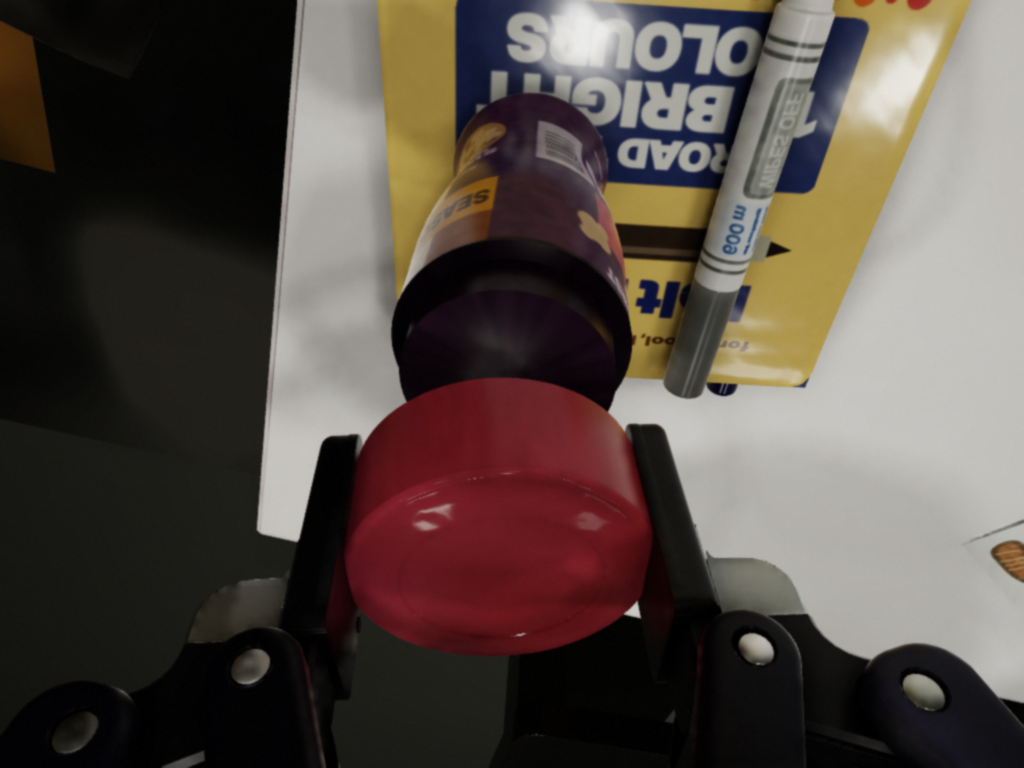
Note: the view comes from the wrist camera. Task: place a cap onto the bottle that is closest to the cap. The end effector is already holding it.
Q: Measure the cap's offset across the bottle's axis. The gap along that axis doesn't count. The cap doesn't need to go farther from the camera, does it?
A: No, it doesn't.
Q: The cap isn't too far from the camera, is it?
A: Yes, it is.
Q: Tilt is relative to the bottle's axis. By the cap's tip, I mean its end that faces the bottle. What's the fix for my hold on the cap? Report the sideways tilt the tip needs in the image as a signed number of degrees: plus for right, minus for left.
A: 7.0°
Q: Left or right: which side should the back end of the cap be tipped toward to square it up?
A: Left
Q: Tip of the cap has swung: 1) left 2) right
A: 1
